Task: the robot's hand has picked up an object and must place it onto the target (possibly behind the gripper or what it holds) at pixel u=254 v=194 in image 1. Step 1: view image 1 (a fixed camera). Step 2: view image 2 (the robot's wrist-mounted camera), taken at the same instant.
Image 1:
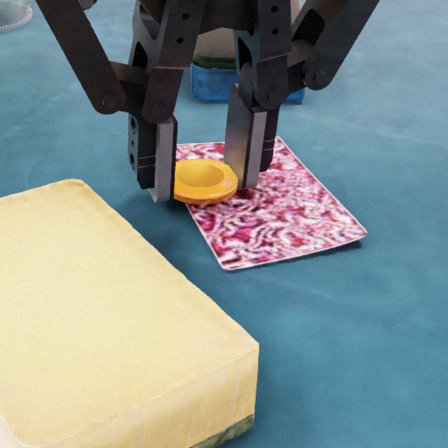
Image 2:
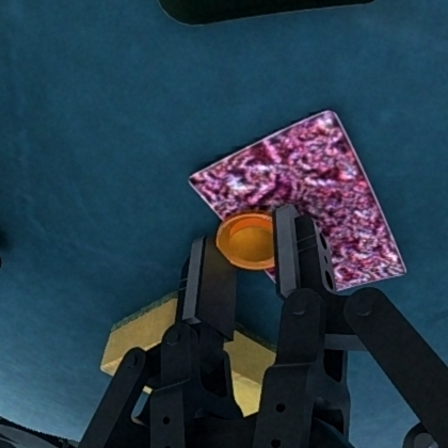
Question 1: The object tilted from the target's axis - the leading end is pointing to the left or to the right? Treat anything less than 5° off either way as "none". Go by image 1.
none
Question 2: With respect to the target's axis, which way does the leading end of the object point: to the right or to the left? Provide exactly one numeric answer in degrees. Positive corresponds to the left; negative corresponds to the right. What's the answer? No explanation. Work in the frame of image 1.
1
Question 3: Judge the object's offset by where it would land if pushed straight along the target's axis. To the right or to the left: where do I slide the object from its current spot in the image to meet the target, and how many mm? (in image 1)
To the right, 21.5 mm
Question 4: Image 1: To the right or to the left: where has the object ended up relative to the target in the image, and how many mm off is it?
To the left, 21.5 mm
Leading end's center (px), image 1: [200, 186]
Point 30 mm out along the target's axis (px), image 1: [257, 127]
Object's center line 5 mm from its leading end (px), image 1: [200, 175]
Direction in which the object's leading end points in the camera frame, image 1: [-0.04, 0.91, 0.41]
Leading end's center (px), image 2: [255, 236]
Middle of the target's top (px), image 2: [310, 226]
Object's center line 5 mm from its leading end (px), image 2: [254, 245]
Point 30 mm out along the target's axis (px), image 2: [312, 287]
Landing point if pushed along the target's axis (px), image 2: [255, 231]
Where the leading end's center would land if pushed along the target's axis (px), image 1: [199, 193]
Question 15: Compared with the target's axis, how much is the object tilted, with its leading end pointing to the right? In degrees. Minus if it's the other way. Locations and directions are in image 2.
-1
